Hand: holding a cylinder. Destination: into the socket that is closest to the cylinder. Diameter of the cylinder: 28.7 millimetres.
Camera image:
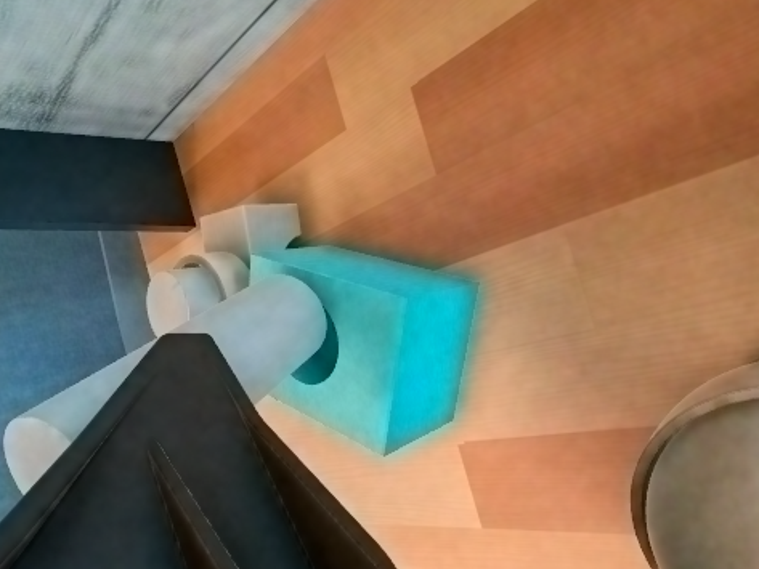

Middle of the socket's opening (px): [304, 340]
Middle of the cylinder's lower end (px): [286, 317]
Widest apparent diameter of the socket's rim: 91 px
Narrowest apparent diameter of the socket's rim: 63 px
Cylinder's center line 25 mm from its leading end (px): [242, 348]
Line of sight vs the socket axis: 46.5 deg
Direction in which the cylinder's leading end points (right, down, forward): [0.48, -0.38, 0.79]
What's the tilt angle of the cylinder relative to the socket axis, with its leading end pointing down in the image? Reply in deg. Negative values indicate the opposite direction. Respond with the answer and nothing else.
-14.8
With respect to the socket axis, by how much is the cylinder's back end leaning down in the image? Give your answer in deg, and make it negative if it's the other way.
14.8
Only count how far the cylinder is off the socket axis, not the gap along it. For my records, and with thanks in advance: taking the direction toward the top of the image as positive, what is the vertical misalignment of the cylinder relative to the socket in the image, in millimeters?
+8 mm
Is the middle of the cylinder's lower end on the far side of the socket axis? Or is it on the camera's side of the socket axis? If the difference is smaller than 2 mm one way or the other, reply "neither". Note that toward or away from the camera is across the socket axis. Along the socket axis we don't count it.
neither
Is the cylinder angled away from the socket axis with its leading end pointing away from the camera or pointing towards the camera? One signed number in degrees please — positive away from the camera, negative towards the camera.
11.9
